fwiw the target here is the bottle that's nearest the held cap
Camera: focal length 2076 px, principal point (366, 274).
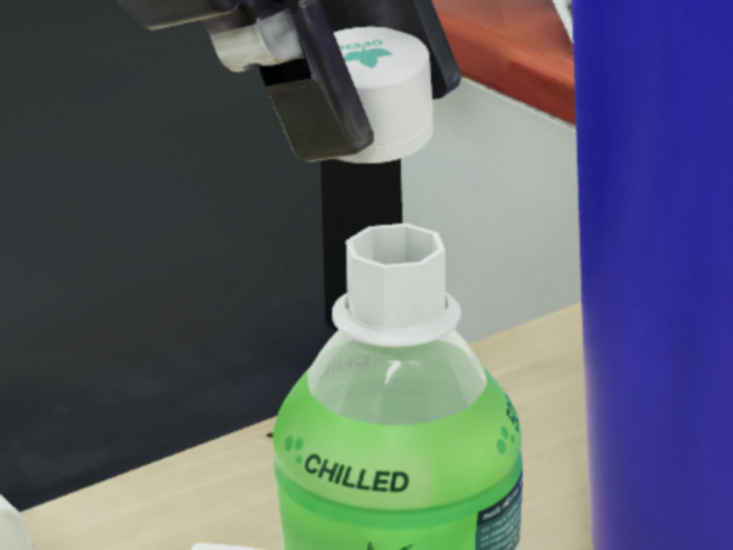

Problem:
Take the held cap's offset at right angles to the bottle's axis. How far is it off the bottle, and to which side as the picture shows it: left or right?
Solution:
5.6 mm to the left
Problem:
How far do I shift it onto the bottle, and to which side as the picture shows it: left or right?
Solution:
5.6 mm to the right
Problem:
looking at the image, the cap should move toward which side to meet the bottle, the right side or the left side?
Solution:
the right side
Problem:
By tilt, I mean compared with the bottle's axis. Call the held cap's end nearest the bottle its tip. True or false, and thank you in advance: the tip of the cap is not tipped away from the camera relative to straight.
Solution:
False
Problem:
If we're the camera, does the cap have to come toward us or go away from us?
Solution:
away from us
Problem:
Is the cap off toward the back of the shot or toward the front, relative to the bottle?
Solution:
Toward the front
